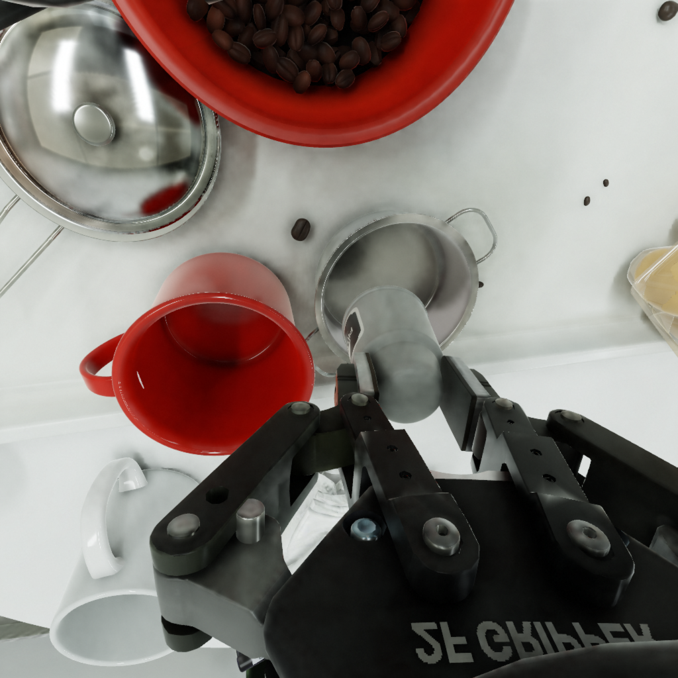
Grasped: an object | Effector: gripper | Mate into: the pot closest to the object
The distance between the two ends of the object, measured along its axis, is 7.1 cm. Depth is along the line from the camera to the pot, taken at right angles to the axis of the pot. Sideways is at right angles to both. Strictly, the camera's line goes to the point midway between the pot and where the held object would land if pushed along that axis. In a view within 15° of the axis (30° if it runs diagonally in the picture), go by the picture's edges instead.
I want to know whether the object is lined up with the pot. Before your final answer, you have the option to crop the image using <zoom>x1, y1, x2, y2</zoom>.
<zoom>190, 140, 550, 500</zoom>
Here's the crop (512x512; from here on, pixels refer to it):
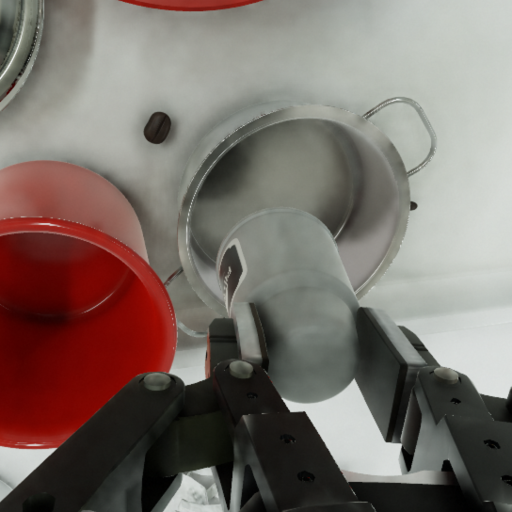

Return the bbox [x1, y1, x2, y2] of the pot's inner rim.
[188, 116, 400, 322]

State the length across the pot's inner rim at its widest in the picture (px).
226 px

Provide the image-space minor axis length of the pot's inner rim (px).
191 px

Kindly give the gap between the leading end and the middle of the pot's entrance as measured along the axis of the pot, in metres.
0.0170 m

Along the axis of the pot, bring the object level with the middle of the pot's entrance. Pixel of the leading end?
(264, 246)

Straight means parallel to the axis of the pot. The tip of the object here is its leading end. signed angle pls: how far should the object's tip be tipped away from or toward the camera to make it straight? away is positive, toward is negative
-8.8°

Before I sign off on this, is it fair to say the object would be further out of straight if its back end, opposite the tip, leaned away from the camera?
No

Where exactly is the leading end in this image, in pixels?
(277, 265)

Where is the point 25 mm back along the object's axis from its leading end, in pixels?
(286, 293)

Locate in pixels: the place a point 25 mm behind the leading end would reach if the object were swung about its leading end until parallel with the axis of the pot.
(298, 297)

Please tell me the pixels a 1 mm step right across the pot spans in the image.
2.5

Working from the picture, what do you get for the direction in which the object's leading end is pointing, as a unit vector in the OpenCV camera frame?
[-0.03, -0.42, 0.91]

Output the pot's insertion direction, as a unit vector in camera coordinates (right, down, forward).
[-0.19, -0.48, 0.86]

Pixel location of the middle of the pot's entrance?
(296, 229)

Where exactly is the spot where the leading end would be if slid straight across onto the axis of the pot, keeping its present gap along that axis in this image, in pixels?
(311, 246)

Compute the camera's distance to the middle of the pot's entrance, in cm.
23.6 cm

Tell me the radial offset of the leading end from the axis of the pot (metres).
0.0147 m

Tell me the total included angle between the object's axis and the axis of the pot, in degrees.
10.3°
